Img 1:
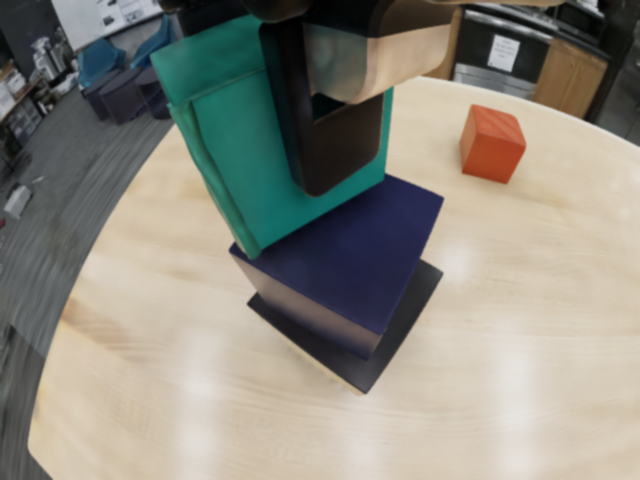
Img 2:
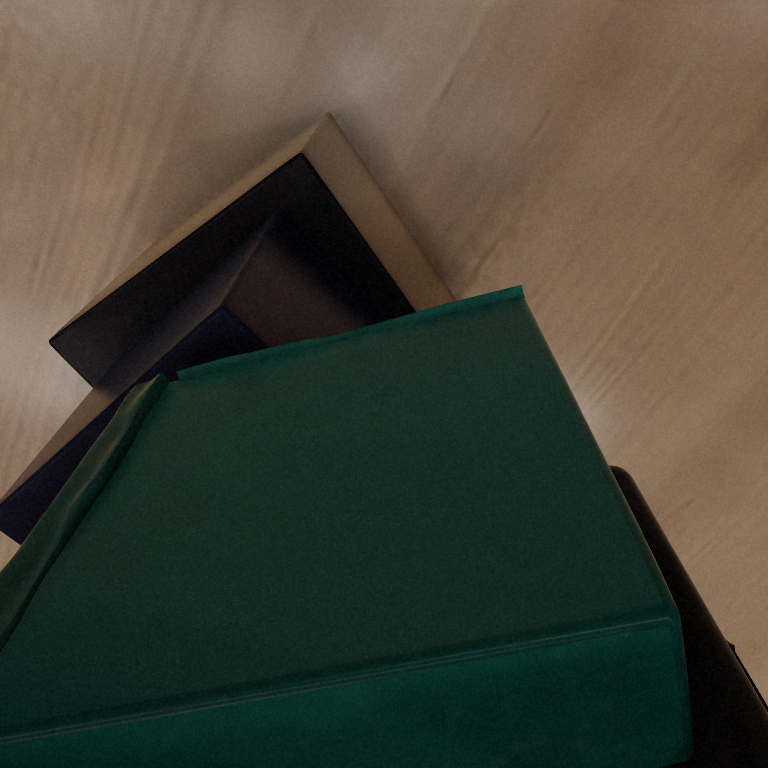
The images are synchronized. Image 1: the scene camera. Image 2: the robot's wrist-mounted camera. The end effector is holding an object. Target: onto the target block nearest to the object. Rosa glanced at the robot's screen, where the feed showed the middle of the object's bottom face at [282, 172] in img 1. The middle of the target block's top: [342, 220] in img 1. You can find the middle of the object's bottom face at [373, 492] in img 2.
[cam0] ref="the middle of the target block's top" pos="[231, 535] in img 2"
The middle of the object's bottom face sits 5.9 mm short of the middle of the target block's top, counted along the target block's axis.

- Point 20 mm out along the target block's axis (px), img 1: [340, 171]
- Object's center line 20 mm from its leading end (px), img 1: [269, 120]
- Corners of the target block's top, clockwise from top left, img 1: [314, 146], [446, 196], [382, 337], [225, 250]
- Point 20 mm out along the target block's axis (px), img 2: [195, 651]
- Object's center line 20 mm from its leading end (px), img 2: [368, 616]
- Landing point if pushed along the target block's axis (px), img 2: [374, 465]
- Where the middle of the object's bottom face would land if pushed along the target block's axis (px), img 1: [285, 184]
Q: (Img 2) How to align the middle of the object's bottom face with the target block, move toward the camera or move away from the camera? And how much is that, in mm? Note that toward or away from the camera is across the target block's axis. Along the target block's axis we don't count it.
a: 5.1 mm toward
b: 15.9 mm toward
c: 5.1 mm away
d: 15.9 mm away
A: d
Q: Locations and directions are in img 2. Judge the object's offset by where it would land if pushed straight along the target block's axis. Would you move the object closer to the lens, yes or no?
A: No
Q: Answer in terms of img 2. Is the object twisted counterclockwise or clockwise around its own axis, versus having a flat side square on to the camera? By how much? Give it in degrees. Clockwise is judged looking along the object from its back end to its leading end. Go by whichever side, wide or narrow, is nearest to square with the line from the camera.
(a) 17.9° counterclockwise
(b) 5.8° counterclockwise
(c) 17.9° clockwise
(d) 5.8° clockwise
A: a
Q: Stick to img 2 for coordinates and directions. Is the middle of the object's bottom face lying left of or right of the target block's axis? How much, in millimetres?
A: Right, 17.4 mm
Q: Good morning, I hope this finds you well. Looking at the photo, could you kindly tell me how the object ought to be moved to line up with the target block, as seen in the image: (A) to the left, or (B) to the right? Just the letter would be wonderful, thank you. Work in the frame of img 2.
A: A
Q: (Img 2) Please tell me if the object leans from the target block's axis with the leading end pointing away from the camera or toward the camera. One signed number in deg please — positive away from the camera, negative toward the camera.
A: +0.1
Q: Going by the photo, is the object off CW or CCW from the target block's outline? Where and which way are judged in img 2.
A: It's off 25.4° CW.
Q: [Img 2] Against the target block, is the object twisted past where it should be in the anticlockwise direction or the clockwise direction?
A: clockwise
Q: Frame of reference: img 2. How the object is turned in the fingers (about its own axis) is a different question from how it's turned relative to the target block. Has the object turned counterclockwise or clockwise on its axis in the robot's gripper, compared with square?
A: Clockwise
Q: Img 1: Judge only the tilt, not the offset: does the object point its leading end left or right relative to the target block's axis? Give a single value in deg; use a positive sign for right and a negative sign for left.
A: +0.2
